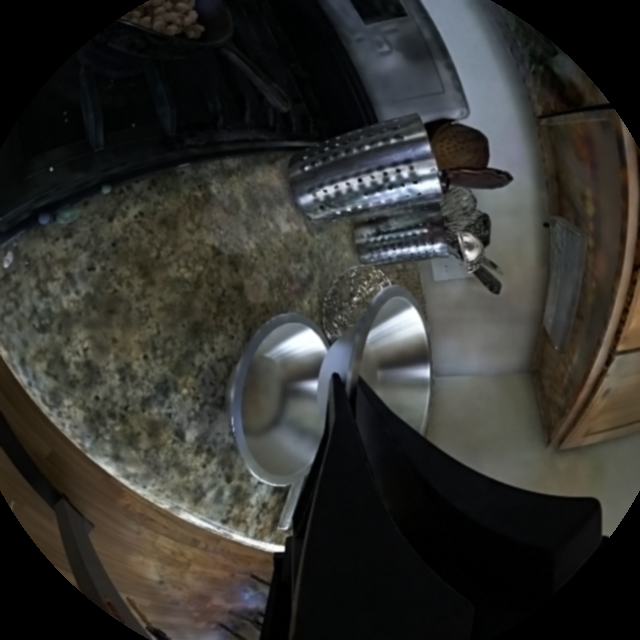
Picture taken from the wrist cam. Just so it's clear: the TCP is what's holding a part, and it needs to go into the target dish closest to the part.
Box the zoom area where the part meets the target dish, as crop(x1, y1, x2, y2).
crop(150, 270, 520, 640)
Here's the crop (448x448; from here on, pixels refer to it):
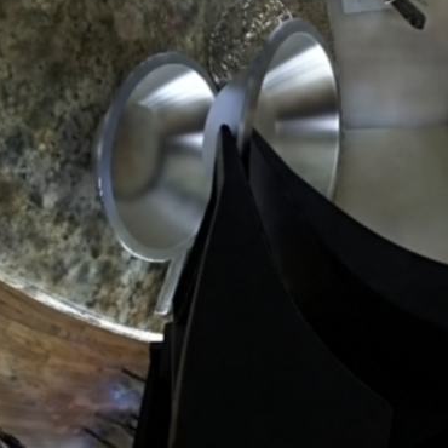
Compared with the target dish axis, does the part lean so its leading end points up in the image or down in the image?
up
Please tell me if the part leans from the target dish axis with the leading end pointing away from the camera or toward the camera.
away
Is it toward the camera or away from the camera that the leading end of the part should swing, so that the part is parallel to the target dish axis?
toward
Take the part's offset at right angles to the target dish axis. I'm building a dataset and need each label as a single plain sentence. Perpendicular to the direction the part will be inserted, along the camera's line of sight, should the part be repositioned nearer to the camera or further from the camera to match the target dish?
It should be repositioned nearer to the camera.
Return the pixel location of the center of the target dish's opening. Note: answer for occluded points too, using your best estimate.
(181, 159)
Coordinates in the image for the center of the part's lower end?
(239, 139)
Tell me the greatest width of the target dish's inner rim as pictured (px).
188
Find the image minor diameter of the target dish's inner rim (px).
112
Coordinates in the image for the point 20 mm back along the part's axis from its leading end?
(266, 142)
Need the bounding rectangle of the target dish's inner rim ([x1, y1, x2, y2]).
[111, 63, 224, 251]
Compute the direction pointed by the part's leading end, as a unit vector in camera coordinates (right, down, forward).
[-0.76, 0.07, 0.65]
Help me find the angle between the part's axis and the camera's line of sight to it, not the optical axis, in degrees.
56
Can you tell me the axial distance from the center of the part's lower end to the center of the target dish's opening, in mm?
35.0
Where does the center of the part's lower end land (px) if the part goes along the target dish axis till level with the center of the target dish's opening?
(192, 137)
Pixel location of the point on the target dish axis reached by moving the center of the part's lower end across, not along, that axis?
(230, 163)
